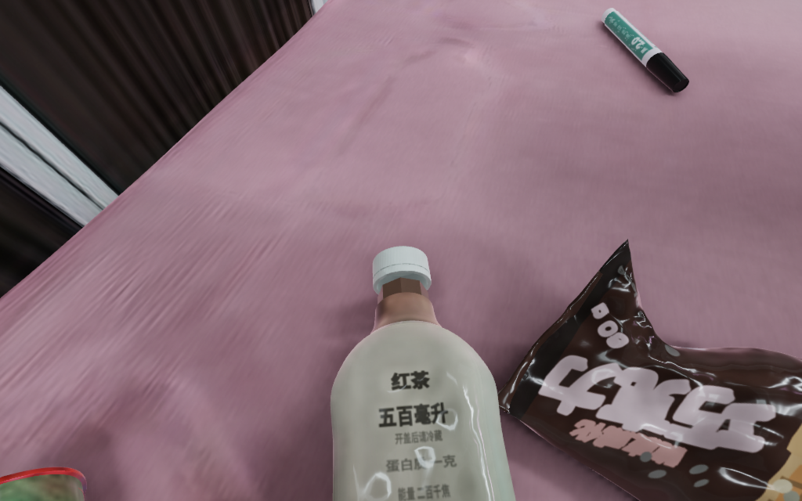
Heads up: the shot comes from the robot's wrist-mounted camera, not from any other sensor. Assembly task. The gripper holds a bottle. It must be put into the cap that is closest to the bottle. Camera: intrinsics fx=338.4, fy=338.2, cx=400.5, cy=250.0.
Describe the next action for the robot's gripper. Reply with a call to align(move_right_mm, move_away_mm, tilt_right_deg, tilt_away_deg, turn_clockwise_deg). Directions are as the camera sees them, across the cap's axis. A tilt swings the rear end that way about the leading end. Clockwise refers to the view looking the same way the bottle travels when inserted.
align(0.2, 3.7, 0, 14, 0)
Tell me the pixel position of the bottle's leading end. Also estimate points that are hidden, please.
(402, 294)
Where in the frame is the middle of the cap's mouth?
(402, 286)
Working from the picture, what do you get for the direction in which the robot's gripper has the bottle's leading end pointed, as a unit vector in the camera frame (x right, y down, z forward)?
[-0.07, -0.66, 0.75]
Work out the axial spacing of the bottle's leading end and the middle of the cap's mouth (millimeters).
7.1 mm
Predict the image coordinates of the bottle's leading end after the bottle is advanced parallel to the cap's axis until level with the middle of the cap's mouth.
(401, 282)
